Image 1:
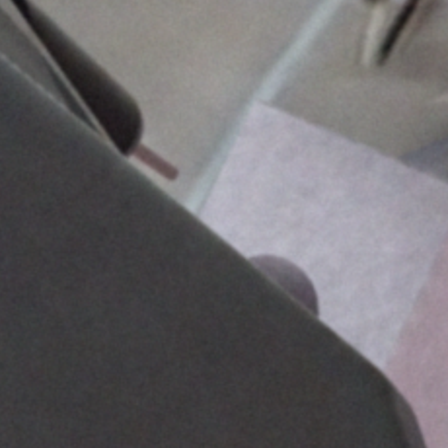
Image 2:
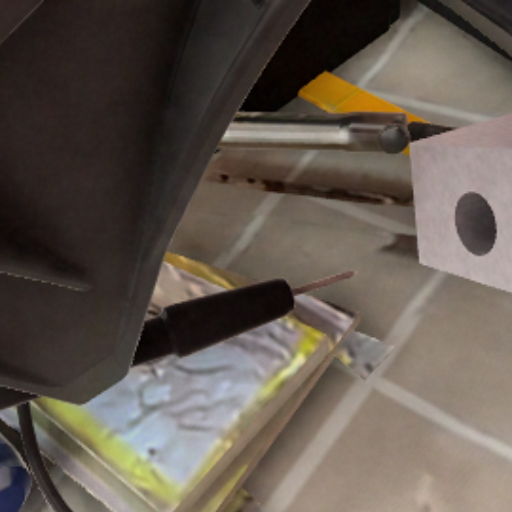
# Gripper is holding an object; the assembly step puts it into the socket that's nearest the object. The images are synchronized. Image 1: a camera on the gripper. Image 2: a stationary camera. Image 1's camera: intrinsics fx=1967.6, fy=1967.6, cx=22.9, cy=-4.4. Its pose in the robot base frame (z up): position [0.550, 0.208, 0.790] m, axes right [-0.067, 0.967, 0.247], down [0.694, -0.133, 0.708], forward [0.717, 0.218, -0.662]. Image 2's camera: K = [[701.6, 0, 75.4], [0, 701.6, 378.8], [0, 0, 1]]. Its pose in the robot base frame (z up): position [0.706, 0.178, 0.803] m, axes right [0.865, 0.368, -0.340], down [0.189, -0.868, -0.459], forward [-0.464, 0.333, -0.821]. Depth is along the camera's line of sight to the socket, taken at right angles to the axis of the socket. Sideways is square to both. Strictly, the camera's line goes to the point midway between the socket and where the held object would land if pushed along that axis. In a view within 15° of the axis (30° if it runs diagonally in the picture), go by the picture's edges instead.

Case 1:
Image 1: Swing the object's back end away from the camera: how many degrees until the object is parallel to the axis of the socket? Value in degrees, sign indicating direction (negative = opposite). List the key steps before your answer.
If it were straight, the object would be seen about 28° from end-on
It's seen about 32° from end-on
Its back end leans 32 - 28 = 4° away from the camera, so its leading end points towards the camera
Answer: -4
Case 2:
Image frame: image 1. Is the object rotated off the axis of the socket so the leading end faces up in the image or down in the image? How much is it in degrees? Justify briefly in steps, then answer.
Leading end at x=178, y=177
10 mm back along its center line: x=127, y=143
If it were straight, that would be at x=130, y=150
The difference has a component of 5.3 px up in the image
At about 11.7 px/mm, that's 5.3 / 11.7 = 0.5 mm
Its back end leans asin(0.5 / 10) = 3° that way, so its leading end points down in the image
Answer: Down, 3°
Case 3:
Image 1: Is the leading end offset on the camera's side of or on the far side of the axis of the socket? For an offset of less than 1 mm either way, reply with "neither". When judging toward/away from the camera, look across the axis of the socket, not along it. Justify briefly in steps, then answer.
Image 1: leading end at x=178, y=177, socket at x=263, y=312
Image 2: leading end at x=357, y=271, socket at x=474, y=224
Let g be the gap along the axis, d the offset away from image 1's camera, and s the offset downward in image 1
s ≈ -7.5 mm
In image 1 it looks 11.6 mm out along the axis: 0.41 g + 0.91 d + 0.04 s = 11.6
In image 2 it looks 19.8 mm out along the axis: 0.85 g + 0.17 d - 0.5 s = 19.8
Solving: g = 17.9 mm, d = 5.0 mm
Answer: Far side
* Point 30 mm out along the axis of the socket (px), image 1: x=126, y=249
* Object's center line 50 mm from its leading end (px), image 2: x=100, y=357
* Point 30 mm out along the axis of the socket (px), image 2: x=308, y=272
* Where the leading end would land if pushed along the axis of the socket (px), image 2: x=449, y=244
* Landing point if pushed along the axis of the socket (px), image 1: x=254, y=220
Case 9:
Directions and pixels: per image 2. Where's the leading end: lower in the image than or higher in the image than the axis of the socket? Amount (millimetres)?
Lower, 2.3 mm
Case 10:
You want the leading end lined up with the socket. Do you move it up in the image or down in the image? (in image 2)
Up
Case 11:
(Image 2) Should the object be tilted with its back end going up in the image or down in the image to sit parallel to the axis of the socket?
Up
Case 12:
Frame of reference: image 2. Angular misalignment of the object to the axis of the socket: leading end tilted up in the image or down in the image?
Up
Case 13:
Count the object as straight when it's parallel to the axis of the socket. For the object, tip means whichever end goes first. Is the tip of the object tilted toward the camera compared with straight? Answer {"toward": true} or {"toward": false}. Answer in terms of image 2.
{"toward": true}
